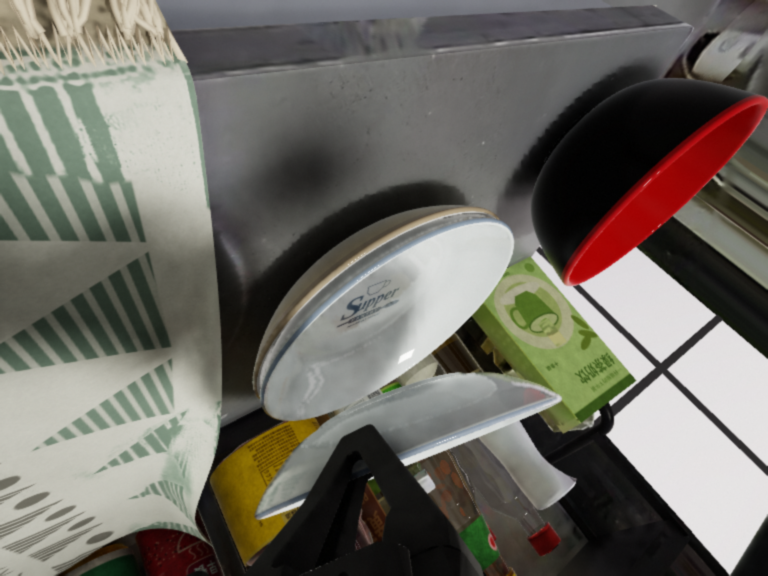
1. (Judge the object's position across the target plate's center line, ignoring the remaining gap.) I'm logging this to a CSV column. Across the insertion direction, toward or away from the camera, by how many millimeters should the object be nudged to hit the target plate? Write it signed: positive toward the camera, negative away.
-25.8

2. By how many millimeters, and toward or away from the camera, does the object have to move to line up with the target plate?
25.8 mm away from the camera.

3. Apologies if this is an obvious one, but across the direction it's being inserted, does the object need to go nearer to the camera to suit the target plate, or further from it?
further

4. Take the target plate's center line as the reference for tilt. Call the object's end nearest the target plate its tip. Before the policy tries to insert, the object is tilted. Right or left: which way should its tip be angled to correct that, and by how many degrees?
Left, 15 degrees

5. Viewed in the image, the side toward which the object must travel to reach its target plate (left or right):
Right

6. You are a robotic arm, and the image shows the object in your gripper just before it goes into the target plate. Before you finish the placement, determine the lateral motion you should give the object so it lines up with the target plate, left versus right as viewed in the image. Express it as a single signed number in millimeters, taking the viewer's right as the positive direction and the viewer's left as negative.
+28.3 mm

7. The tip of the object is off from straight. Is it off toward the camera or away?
toward
